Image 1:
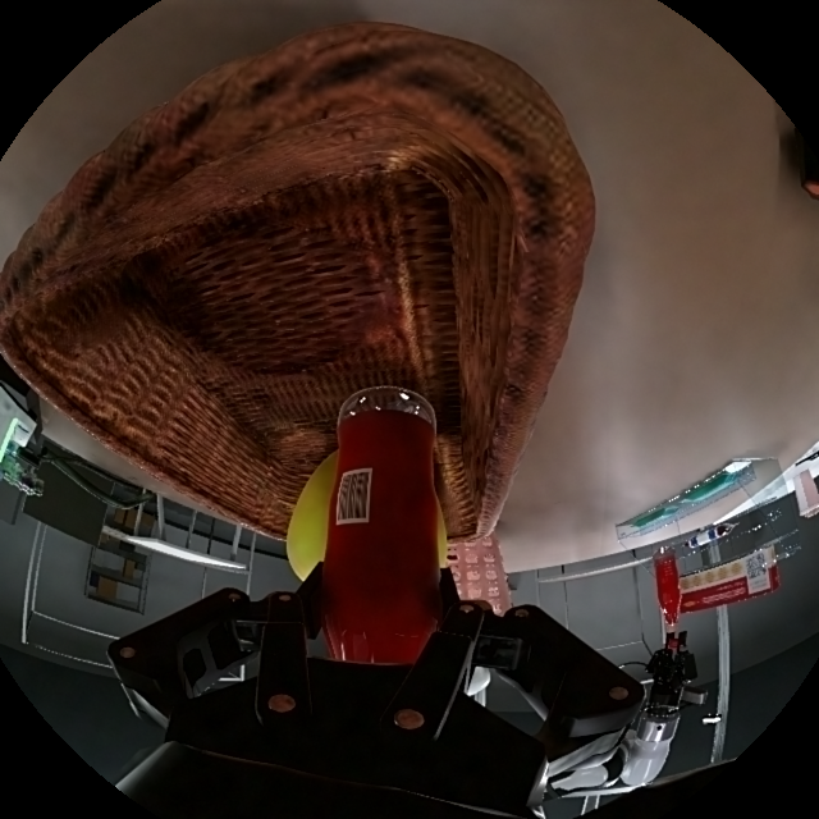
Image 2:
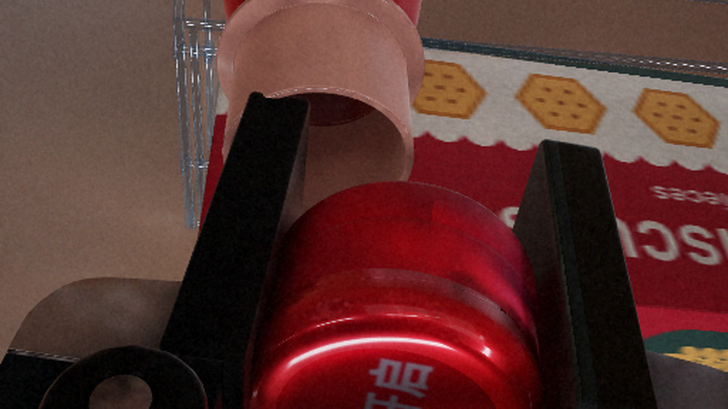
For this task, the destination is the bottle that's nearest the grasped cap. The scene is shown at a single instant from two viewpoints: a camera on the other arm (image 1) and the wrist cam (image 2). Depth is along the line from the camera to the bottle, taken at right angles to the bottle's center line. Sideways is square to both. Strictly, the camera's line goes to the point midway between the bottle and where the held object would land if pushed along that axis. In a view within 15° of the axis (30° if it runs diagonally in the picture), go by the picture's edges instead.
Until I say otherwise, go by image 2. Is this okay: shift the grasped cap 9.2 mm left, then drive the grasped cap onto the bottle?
Not yet. Swing the grasped cap's tail end 8° right and 13° away from the camera, pivoting on its leading end. Then make that move, and push it straight on.
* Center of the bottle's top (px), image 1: (672, 631)
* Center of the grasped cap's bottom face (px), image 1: (675, 639)
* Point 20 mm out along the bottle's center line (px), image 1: (672, 640)
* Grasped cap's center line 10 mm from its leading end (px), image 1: (675, 643)
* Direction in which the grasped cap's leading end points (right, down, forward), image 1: [0.23, -0.88, 0.42]
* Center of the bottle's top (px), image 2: (319, 161)
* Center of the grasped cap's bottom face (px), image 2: (402, 285)
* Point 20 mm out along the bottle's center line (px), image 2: (317, 294)
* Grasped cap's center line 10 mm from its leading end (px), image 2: (395, 352)
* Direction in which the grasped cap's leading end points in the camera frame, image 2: [0.11, -0.58, 0.81]
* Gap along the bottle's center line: 18.5 mm
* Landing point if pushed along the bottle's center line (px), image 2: (393, 163)
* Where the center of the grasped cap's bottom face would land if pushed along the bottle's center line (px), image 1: (675, 631)
